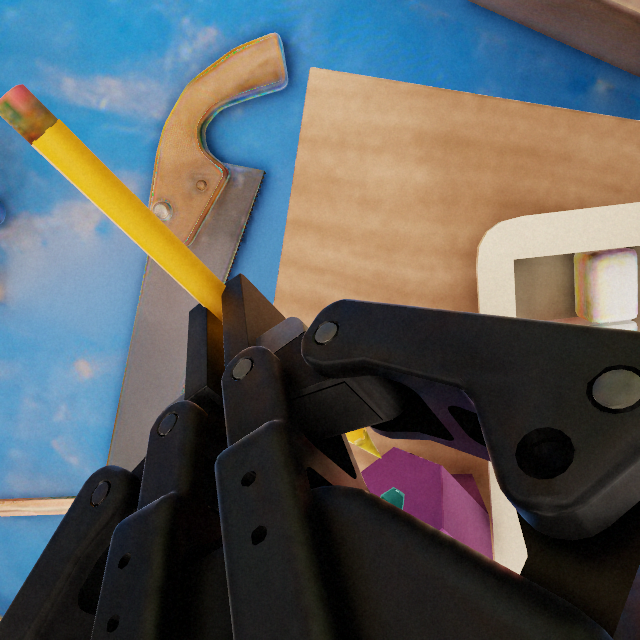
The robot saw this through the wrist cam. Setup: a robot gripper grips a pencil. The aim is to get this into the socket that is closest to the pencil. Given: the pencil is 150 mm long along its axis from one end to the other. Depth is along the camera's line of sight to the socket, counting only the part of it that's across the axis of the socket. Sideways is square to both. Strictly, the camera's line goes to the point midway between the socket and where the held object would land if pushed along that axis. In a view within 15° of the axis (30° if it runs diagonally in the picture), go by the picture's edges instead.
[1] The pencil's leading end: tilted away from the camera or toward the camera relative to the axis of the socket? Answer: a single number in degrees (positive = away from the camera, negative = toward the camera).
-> -2

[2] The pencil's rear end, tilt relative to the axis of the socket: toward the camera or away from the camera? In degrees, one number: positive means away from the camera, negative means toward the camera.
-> 2

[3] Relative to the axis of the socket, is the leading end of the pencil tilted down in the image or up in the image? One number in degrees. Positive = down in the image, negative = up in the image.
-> 1

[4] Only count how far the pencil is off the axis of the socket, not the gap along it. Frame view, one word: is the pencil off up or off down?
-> up

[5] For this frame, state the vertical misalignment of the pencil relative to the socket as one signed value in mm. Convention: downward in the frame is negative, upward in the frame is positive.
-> +9.4 mm

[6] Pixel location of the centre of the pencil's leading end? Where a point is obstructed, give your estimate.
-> (381, 457)

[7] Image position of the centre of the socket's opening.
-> (391, 502)

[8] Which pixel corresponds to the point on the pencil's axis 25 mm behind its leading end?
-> (343, 421)

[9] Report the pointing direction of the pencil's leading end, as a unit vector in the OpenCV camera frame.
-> [0.57, 0.63, 0.53]

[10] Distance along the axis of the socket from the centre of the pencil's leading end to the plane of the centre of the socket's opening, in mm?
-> 15.8 mm

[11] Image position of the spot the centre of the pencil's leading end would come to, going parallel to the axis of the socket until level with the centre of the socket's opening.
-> (401, 477)

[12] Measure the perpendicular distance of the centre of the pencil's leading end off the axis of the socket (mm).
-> 10.0
